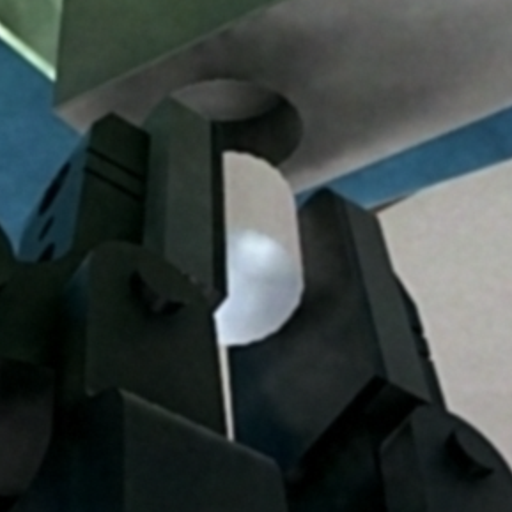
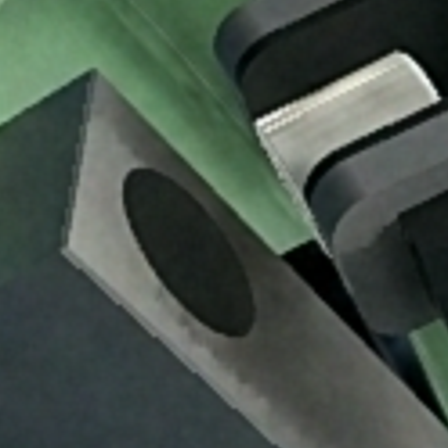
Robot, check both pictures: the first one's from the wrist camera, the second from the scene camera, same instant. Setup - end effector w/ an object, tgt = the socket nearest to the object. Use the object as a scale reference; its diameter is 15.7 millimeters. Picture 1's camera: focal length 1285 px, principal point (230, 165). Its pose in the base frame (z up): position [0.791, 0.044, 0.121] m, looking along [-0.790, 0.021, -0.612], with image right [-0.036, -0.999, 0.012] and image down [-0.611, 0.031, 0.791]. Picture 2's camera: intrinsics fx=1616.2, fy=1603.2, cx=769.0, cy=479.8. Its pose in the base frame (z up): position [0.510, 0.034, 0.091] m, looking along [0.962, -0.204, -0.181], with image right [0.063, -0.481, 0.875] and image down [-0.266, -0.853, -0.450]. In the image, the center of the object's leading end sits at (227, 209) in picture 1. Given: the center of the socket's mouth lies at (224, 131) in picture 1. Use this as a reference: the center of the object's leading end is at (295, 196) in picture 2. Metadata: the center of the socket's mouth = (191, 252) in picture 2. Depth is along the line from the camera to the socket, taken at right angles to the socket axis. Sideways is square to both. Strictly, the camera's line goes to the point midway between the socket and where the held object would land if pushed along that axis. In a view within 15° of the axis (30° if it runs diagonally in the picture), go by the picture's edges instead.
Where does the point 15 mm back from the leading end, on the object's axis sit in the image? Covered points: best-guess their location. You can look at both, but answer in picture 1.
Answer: (229, 281)
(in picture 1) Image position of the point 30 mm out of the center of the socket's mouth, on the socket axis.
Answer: (227, 343)
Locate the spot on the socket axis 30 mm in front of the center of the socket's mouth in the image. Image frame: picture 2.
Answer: (442, 107)
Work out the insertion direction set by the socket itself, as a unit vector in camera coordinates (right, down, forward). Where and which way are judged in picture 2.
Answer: [-0.87, 0.45, 0.18]
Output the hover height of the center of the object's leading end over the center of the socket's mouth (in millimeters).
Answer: 12 mm
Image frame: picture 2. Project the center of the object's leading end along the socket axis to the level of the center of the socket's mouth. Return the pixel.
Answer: (195, 254)
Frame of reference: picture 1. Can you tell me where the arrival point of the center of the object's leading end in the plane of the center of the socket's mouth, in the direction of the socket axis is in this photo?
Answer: (226, 128)
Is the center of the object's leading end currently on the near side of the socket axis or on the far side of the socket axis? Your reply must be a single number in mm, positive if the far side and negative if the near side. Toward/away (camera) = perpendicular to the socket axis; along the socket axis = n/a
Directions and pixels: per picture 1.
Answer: -1
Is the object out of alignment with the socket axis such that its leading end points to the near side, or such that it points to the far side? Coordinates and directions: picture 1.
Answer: far side
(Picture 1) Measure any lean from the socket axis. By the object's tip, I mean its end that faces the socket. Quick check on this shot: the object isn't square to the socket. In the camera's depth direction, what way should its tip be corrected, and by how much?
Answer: Toward the camera, 23°
